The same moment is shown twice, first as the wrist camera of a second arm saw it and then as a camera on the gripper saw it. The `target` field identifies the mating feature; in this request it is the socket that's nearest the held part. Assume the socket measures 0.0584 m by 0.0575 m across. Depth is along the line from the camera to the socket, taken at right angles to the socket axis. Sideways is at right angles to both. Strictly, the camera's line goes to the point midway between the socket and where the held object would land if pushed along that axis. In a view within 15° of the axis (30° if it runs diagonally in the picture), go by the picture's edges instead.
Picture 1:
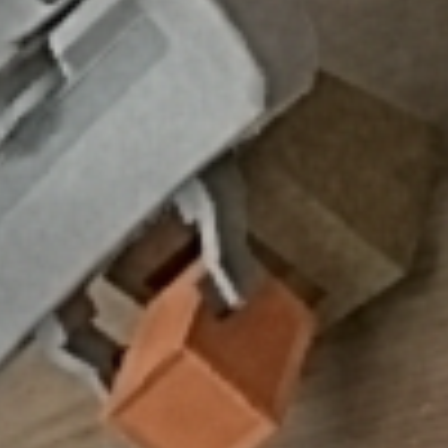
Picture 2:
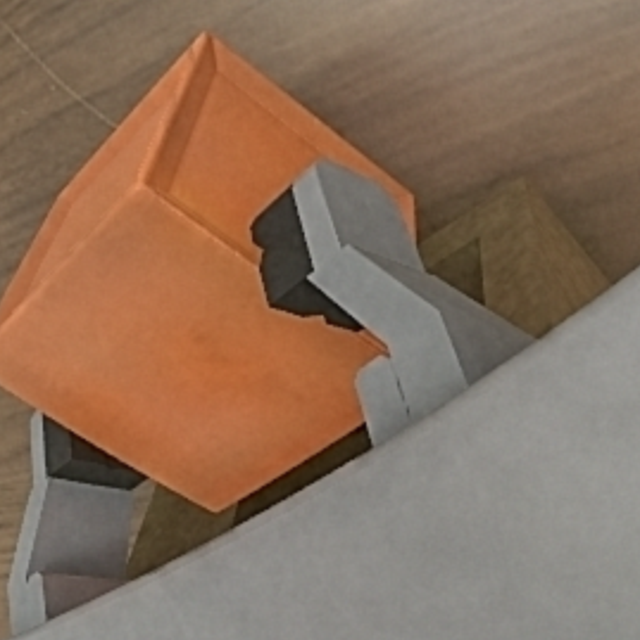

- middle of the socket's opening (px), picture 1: x=233, y=287
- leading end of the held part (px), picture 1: x=230, y=311
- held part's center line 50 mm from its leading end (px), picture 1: x=192, y=415
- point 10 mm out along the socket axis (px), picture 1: x=225, y=309
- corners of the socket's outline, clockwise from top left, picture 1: x=141, y=282, x=224, y=211, x=329, y=293, x=243, y=355
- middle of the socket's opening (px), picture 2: x=361, y=389
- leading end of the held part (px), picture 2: x=320, y=353
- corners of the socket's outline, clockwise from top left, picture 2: x=274, y=360, x=479, y=235, x=493, y=430, x=224, y=552
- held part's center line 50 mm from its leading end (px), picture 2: x=106, y=203
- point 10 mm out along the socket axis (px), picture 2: x=327, y=358
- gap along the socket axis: 10.6 mm
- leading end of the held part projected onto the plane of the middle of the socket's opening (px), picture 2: x=355, y=386
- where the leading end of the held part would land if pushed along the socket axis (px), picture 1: x=239, y=287
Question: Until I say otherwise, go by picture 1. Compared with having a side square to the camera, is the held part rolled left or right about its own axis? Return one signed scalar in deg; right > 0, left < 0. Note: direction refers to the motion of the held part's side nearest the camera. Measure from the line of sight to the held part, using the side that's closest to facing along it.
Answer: 23.9
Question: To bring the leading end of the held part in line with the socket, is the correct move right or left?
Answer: left
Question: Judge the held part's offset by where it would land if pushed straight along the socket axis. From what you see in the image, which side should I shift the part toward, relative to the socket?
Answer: The left
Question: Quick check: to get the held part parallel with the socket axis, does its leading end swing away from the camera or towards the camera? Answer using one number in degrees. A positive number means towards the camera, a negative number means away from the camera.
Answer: 8.9
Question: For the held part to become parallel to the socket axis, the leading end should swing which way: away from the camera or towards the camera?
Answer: towards
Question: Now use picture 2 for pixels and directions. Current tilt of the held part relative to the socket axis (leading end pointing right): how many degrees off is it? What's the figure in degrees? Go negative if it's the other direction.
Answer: 9.1
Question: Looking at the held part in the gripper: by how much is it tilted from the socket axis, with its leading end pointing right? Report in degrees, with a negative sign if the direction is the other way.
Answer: 9.1
